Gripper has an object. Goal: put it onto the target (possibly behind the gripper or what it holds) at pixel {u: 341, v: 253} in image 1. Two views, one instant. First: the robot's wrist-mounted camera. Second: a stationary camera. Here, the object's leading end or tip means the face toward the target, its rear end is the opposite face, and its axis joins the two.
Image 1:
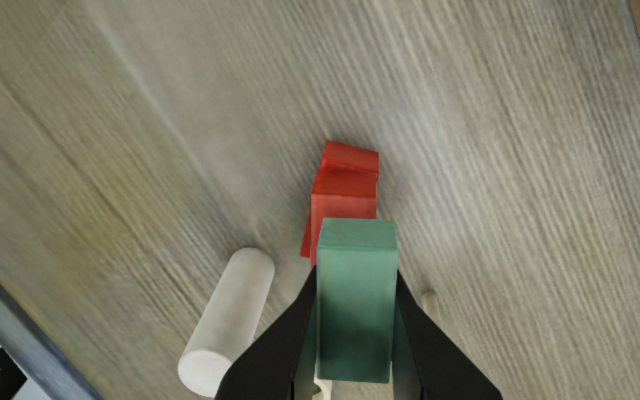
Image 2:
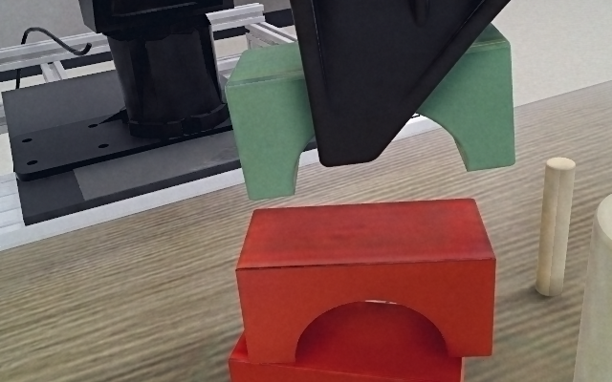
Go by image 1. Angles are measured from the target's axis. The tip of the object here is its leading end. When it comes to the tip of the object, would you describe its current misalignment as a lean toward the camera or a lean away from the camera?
Away
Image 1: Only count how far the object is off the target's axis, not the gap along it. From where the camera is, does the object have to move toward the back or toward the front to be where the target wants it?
front
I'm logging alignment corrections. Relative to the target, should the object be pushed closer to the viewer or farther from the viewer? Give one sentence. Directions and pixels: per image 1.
It should be pushed closer to the viewer.
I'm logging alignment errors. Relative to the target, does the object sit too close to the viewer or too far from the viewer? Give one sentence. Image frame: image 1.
It sits too far from the viewer.
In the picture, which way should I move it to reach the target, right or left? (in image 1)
left
